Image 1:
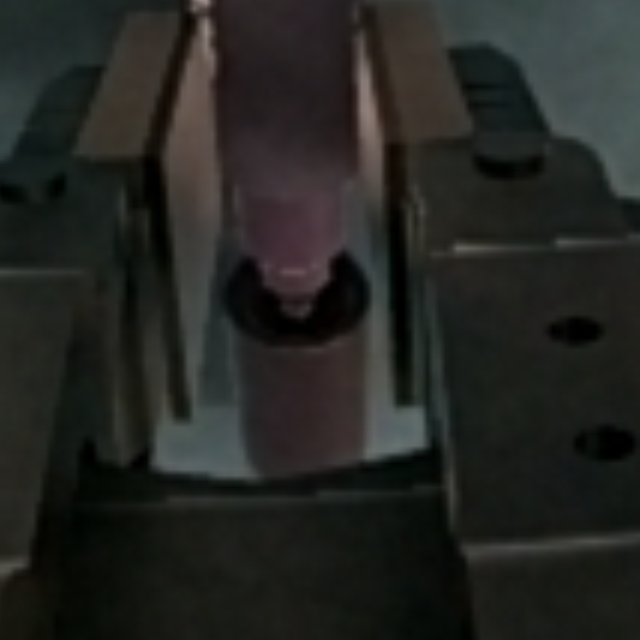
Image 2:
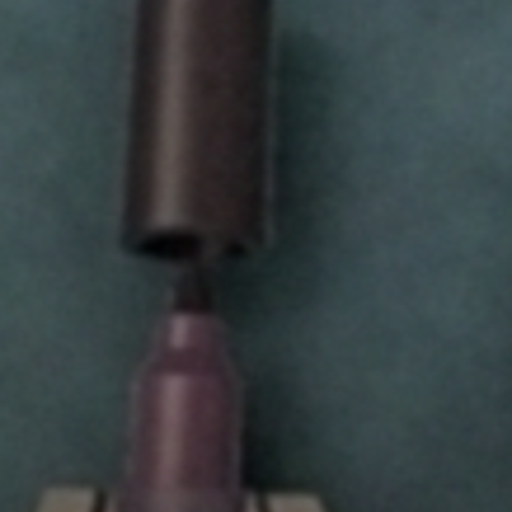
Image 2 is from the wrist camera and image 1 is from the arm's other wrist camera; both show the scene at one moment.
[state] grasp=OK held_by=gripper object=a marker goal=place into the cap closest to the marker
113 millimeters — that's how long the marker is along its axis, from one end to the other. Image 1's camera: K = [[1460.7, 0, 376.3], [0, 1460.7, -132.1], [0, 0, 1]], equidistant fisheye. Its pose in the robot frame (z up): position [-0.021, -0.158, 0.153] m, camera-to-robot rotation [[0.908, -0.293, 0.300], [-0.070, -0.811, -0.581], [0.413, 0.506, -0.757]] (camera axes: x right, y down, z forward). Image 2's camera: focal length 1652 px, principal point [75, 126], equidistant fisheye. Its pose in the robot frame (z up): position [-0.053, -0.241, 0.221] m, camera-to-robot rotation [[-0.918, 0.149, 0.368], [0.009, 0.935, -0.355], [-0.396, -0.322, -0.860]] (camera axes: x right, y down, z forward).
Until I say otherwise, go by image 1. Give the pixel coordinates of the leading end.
[298, 313]
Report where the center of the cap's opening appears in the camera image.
[297, 292]
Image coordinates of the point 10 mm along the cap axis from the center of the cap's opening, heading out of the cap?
[294, 236]
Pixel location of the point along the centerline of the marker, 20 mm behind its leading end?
[290, 186]
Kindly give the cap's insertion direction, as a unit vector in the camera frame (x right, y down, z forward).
[-0.01, 0.83, 0.55]
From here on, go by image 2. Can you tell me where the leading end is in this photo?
[193, 260]
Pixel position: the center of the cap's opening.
[193, 249]
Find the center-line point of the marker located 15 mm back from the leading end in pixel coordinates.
[187, 394]
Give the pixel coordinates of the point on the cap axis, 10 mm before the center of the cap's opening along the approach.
[189, 334]
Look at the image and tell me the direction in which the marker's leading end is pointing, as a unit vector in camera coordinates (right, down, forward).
[0.06, -0.96, 0.27]
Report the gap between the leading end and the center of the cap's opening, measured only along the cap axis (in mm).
3
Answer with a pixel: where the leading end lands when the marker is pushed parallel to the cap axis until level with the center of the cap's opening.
[194, 236]
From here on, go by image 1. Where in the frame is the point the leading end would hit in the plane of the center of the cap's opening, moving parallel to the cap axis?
[298, 328]
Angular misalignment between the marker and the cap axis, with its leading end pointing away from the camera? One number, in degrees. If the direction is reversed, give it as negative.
-3
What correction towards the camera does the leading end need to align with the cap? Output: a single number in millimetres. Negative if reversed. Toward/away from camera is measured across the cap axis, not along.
-5
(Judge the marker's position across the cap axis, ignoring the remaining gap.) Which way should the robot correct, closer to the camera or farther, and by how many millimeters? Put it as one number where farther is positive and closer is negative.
+5 mm
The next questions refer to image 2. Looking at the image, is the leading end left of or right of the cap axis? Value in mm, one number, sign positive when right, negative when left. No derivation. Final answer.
0
